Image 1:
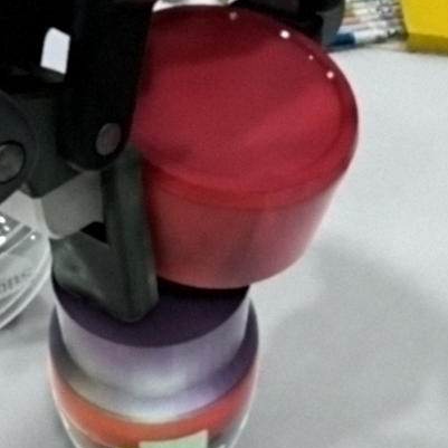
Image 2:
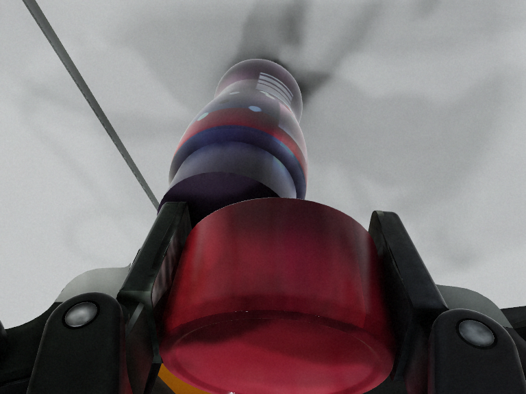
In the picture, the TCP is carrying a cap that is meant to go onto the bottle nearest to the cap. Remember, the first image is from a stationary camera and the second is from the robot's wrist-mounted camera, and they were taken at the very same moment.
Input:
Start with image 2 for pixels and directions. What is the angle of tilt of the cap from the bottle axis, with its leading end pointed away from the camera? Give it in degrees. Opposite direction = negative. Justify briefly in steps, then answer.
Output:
If it were straight, the cap would be seen about 46° from end-on
It's seen about 54° from end-on
Its tail end leans 54 - 46 = 8° further from the camera, so its leading end points nearer to the camera
=> -8

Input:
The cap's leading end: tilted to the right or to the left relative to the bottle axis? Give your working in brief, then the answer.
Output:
Leading end at [278, 264]
20 mm back along its center line: [274, 336]
If it were straight, that would be at [273, 329]
The difference has a component of 2.4 px to the right
At about 4.39 px/mm, that's 2.4 / 4.39 = 0.5 mm
Its tail end leans asin(0.5 / 20) = 1° that way, so its leading end points to the left
=> Left

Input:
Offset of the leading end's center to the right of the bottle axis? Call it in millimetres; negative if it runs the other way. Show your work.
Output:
Leading end at [278, 264], bottle at [225, 231]
Gap along the axis ≈ 11.3 mm
Pushed straight on, it lands at [280, 236]
Its miss has a component of 54.5 px to the right
Scale that way ≈ 3.36 px/mm
Offset = 54.5 / 3.36 = 16.2 mm
=> 16.2
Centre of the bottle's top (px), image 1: [152, 262]
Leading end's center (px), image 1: [207, 184]
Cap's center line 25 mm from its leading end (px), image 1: [228, 95]
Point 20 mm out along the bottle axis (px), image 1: [150, 193]
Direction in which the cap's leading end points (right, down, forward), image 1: [-0.20, 0.62, 0.76]
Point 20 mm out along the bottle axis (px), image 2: [212, 283]
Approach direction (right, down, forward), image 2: [0.08, -0.57, 0.81]
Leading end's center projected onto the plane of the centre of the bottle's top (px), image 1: [205, 221]

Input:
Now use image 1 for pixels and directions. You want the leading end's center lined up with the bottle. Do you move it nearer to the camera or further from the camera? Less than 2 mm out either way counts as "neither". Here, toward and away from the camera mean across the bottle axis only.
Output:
Nearer

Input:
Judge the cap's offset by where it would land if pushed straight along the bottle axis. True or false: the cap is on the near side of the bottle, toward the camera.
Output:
False

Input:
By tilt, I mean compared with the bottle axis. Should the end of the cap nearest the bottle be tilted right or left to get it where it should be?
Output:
right

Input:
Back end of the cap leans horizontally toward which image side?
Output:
Right
